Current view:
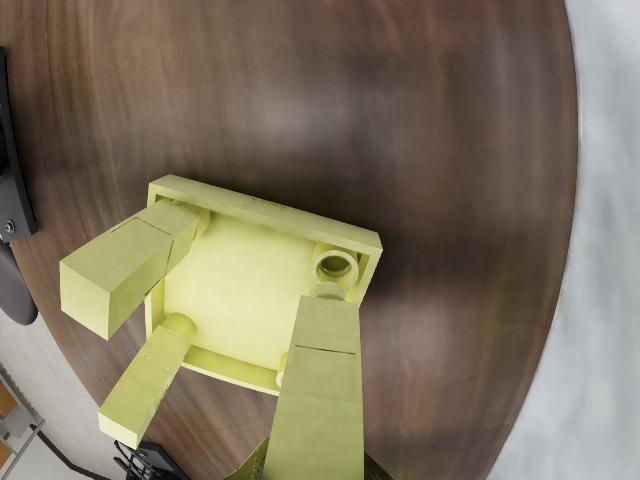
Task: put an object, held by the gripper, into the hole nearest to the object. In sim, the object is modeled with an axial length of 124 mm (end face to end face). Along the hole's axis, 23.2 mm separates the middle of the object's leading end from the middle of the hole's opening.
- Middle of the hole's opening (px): (334, 272)
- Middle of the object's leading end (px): (328, 294)
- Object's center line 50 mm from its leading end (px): (322, 353)
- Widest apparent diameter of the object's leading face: 34 px
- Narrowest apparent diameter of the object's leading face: 28 px
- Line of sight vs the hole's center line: 28.2°
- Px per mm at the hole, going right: 1.5
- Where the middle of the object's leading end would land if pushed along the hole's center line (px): (329, 276)
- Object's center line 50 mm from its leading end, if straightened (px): (324, 351)
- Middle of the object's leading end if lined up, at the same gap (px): (333, 290)

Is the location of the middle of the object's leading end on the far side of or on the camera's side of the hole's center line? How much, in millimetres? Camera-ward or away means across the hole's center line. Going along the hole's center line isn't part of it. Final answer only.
Far side, 3 mm

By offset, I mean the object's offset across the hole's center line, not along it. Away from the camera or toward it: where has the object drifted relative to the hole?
Away from it

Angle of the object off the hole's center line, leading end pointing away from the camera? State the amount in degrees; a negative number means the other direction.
-2.0

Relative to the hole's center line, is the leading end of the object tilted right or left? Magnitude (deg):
Right, 0.9°

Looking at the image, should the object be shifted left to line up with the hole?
No

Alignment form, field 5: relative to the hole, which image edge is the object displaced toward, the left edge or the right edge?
Left edge
